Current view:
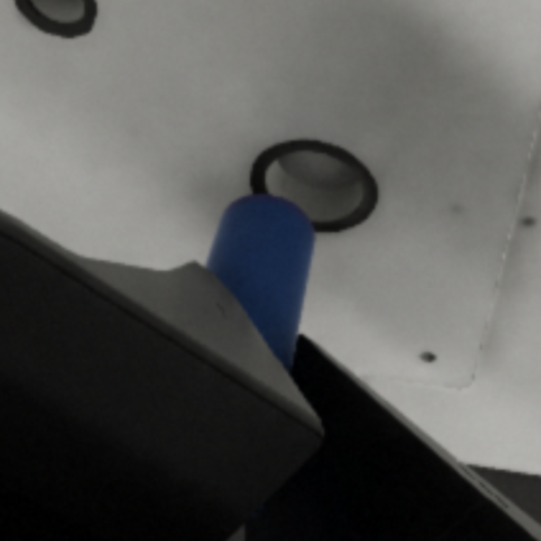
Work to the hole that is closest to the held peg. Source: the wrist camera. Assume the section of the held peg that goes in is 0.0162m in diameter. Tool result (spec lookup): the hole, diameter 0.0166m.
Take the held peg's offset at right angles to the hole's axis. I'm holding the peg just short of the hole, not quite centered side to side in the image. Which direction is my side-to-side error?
Leftward.
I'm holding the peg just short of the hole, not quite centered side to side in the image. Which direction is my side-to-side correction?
Rightward.
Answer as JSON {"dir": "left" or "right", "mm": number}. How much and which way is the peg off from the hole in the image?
{"dir": "left", "mm": 6}
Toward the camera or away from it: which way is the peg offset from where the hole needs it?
Away
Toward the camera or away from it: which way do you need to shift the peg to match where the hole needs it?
Toward
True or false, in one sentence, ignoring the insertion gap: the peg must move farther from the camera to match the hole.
False, it must not move farther from the camera.
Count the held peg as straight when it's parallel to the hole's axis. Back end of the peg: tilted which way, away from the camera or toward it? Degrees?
Toward the camera, 10°
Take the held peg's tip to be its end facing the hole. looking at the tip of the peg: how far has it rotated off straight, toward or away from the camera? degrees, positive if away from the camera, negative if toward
+10°
